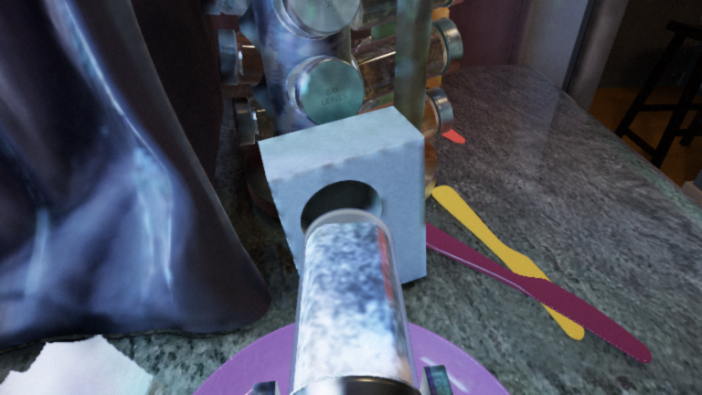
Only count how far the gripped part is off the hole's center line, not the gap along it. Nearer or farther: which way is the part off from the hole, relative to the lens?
Nearer
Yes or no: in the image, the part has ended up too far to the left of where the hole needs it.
Yes
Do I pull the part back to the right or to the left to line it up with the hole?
right
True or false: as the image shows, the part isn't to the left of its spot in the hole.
False
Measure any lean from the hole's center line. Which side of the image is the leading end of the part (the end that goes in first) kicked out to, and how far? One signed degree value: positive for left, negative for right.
-15°
